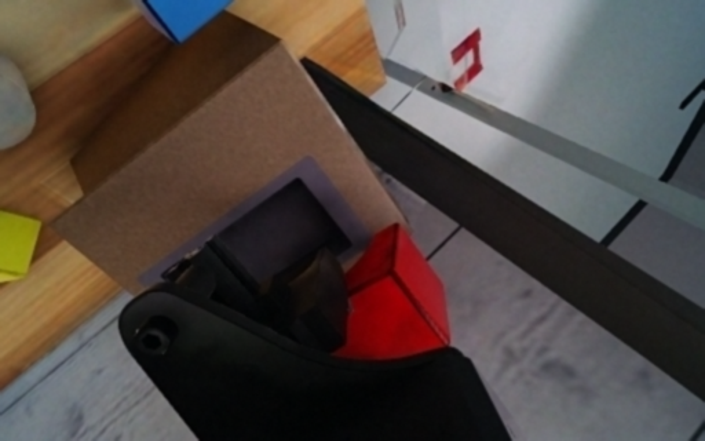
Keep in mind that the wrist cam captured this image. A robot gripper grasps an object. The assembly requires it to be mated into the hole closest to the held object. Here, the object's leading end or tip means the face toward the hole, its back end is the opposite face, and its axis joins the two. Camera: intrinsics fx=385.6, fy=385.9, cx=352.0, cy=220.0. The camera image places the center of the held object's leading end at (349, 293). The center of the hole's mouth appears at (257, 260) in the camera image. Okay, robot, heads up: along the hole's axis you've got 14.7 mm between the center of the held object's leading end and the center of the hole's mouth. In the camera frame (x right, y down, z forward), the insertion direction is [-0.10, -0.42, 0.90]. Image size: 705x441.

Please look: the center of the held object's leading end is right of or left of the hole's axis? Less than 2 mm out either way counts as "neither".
Right
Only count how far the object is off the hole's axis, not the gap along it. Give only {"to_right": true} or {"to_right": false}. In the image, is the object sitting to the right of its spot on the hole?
{"to_right": true}
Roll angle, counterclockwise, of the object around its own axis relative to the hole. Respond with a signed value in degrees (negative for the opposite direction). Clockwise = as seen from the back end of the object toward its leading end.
1.9
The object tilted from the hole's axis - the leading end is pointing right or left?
Right
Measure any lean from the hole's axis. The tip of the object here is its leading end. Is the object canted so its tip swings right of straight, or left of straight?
Right
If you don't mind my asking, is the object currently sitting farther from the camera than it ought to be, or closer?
farther
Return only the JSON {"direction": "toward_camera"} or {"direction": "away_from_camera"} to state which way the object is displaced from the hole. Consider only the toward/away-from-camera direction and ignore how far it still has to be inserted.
{"direction": "away_from_camera"}
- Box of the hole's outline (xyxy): [158, 176, 354, 331]
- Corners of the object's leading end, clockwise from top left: (262, 299), (397, 220), (445, 285), (310, 352)
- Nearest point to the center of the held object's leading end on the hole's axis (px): (251, 282)
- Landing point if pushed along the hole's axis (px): (346, 271)
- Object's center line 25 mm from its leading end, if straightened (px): (357, 342)
